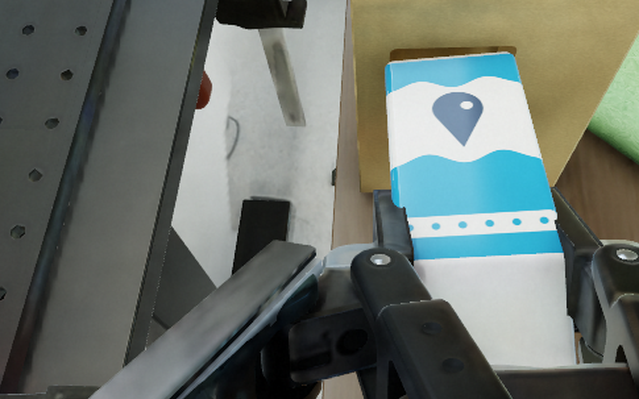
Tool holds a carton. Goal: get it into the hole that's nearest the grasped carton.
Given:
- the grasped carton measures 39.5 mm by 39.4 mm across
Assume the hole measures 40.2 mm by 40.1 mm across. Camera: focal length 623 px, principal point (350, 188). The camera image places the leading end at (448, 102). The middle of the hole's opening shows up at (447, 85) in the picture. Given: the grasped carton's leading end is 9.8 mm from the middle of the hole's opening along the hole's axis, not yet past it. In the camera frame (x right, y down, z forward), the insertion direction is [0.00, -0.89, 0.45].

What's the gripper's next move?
Swing the carton's back end 2.1° to the left and 14.6° further from the camera, pivoting on its leading end. Twist it 4.9° clockwise, as seen from its back end. Shift the carton 0.0046 m further from the camera. Then slide it straight in.
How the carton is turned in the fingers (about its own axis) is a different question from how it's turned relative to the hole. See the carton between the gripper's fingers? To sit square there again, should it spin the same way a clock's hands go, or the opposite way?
It should spin the same way as a clock's hands, by 6.2°.
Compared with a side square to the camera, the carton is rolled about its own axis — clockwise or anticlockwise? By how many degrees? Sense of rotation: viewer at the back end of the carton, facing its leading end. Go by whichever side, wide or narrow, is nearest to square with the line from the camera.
clockwise, 5.9°
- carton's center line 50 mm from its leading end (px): (465, 221)
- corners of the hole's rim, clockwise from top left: (390, 49), (518, 45), (496, 117), (387, 119)
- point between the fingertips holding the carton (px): (461, 217)
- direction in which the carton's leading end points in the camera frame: [0.01, -0.75, 0.67]
